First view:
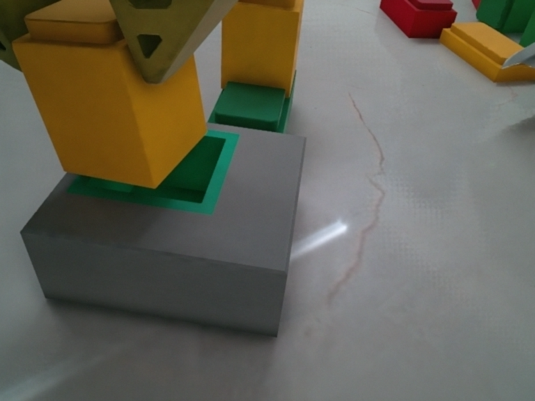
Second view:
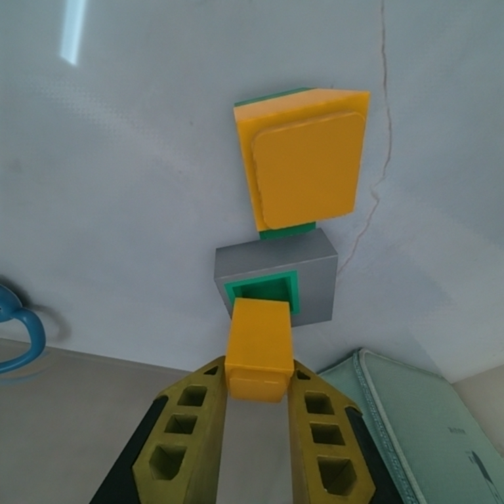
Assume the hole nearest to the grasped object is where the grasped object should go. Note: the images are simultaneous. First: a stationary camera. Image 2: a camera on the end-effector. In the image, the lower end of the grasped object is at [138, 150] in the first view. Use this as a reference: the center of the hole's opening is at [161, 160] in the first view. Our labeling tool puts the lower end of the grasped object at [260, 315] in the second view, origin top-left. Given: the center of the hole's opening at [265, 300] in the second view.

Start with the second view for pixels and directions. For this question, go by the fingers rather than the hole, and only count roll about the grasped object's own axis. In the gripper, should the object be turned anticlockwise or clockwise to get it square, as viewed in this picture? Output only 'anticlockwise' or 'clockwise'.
anticlockwise

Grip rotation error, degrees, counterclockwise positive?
-5°

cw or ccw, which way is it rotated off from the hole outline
cw

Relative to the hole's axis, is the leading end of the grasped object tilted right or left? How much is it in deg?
Right, 9°

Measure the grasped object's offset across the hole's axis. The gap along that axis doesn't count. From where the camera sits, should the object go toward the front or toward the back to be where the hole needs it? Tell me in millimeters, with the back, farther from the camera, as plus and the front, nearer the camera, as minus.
-6 mm

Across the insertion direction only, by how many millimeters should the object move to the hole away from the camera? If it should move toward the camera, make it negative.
-6 mm

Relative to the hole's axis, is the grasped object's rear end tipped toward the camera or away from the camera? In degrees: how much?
Toward, 1°

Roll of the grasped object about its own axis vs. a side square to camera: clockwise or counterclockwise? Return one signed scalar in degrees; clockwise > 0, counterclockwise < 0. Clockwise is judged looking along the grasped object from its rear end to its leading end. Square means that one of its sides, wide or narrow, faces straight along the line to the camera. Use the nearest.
2
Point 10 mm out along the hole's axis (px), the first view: [159, 134]
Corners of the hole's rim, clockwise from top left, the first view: [128, 124], [226, 138], [201, 203], [85, 185]
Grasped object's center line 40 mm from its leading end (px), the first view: [100, 17]
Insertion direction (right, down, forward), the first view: [-0.08, 0.75, 0.65]
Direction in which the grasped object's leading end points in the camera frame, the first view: [0.07, 0.78, 0.62]
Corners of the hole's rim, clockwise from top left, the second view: [231, 287], [290, 275], [293, 311], [243, 320]
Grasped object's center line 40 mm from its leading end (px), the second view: [257, 384]
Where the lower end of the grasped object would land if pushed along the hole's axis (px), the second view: [259, 306]
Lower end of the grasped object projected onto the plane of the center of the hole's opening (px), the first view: [140, 168]

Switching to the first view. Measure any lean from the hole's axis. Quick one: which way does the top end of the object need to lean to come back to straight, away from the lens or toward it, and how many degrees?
Toward the lens, 5°
